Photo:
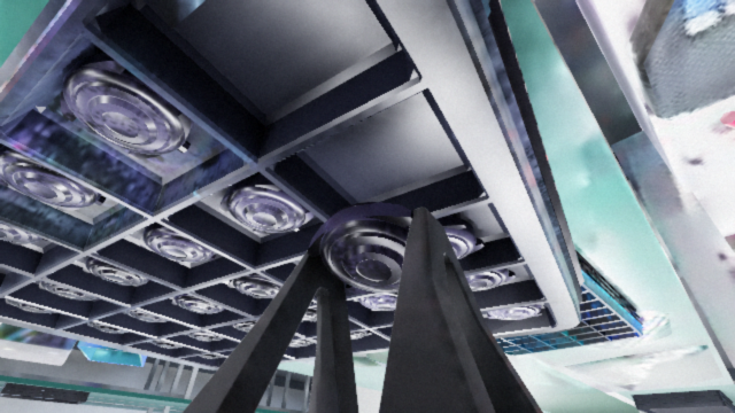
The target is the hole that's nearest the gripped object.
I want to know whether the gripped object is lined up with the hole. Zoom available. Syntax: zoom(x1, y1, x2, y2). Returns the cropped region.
zoom(170, 0, 540, 370)
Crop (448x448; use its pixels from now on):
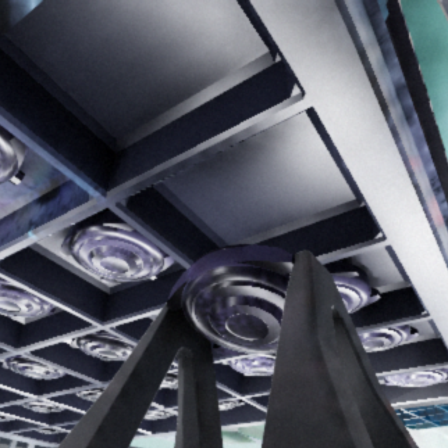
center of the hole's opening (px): (255, 222)
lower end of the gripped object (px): (253, 291)
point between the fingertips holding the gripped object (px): (245, 285)
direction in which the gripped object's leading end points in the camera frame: [0.16, -0.68, 0.72]
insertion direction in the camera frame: [0.04, -0.80, 0.59]
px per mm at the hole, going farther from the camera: 2.0
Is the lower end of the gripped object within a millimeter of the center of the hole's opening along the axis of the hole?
no
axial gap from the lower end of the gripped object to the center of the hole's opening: 26 mm
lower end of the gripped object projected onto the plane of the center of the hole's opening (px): (254, 223)
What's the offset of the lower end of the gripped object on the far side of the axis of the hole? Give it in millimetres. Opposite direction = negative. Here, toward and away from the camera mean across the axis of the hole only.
0
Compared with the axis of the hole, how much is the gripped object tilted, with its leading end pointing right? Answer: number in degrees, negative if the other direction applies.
7
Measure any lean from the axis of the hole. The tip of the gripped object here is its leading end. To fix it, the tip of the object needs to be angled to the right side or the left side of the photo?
It needs to be angled to the left side.
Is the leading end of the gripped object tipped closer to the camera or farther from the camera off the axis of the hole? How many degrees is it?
farther, 10 degrees
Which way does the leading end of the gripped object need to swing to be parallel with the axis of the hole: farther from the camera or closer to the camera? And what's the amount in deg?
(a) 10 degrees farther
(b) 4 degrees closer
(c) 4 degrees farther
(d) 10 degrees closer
d
